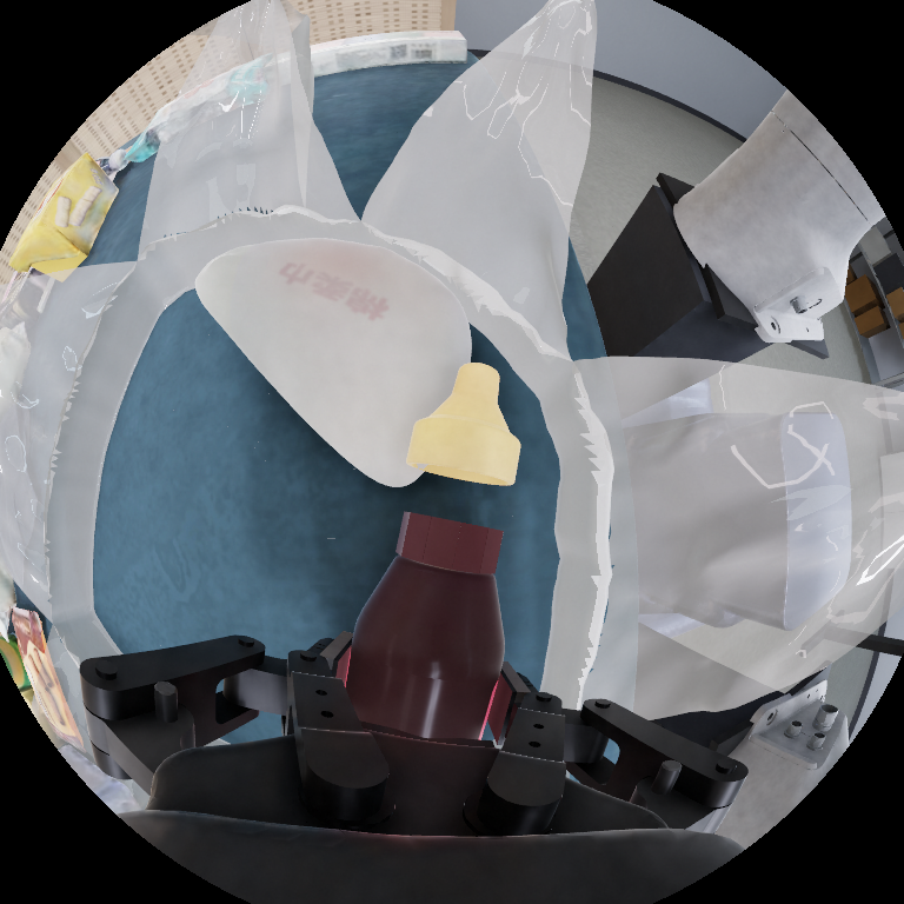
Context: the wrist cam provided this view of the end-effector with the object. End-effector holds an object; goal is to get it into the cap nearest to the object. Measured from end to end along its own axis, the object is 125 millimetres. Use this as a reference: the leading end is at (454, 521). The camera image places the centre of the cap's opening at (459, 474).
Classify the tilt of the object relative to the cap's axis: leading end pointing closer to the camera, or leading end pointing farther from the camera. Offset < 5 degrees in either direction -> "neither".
neither
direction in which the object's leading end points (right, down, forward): [0.20, -0.96, 0.22]
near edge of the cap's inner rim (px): (460, 469)
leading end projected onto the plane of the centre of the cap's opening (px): (464, 473)
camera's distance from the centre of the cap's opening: 13.3 cm
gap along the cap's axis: 18 mm
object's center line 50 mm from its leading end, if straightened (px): (428, 646)
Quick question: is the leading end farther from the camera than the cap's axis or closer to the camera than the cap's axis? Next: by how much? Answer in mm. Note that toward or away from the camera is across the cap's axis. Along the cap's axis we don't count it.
Hard to tell from this view: somewhere between 24 mm closer and 3 mm closer. I'd look again from closer, or from another side.
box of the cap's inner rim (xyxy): [412, 463, 508, 484]
